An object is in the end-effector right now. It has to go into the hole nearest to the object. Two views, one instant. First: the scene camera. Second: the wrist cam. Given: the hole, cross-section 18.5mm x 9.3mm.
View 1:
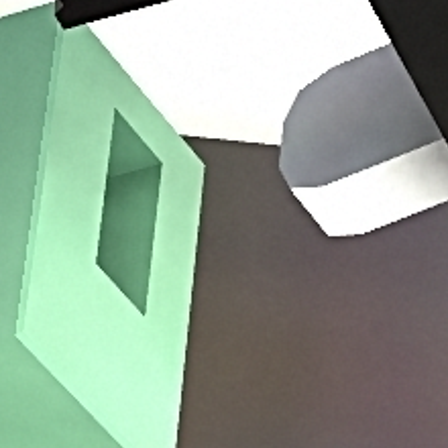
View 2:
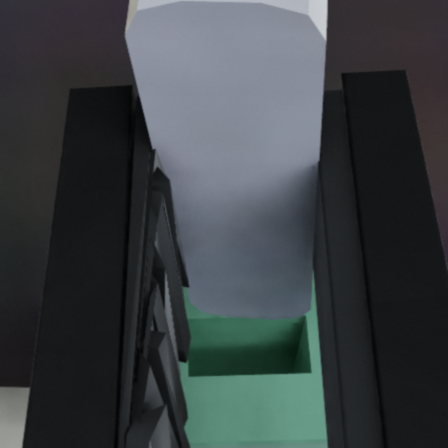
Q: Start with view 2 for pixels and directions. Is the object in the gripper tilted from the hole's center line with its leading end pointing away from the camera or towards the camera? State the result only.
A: Away
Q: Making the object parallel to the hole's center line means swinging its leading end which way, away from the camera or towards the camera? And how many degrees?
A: Towards, 5°
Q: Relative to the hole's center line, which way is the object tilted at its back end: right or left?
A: Left
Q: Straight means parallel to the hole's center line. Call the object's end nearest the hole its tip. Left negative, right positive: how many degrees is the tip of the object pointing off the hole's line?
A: 4°
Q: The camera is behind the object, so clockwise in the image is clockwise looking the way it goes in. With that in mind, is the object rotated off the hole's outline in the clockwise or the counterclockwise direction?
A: It's rotated off in the clockwise direction.
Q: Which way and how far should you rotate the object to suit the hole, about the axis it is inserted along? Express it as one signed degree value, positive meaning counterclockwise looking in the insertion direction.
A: +7°
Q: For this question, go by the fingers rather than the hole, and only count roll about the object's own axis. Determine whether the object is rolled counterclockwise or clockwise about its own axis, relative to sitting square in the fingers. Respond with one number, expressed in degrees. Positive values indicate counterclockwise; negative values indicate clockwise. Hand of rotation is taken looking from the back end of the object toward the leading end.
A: -6
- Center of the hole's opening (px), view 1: (129, 211)
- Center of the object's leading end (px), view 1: (300, 168)
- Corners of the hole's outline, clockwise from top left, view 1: (115, 107), (162, 163), (145, 317), (95, 263)
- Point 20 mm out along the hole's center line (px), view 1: (317, 161)
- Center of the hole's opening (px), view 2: (248, 345)
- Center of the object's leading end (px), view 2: (252, 294)
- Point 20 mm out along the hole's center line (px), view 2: (254, 291)
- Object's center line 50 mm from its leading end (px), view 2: (237, 121)
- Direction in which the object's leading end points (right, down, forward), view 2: [0.08, 0.47, 0.88]
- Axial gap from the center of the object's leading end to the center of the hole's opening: 18.0 mm
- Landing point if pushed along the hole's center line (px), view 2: (246, 342)
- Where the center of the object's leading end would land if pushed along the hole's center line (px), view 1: (132, 212)
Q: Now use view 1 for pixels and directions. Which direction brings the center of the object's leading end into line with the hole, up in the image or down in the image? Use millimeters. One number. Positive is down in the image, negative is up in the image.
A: -0.2
